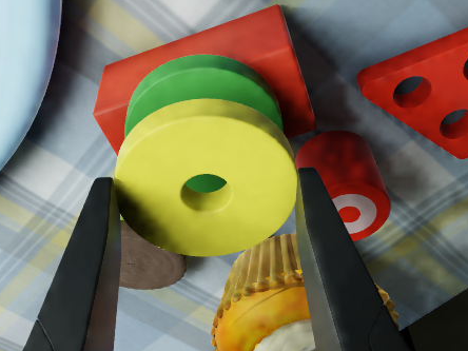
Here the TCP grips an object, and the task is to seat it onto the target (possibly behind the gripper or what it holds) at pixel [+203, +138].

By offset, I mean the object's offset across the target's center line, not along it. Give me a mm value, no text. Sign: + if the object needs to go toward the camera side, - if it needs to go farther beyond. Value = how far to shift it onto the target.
-3
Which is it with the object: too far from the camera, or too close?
Too close to the camera, 3 mm.
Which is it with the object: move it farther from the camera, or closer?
Move it farther from the camera, 3 mm.
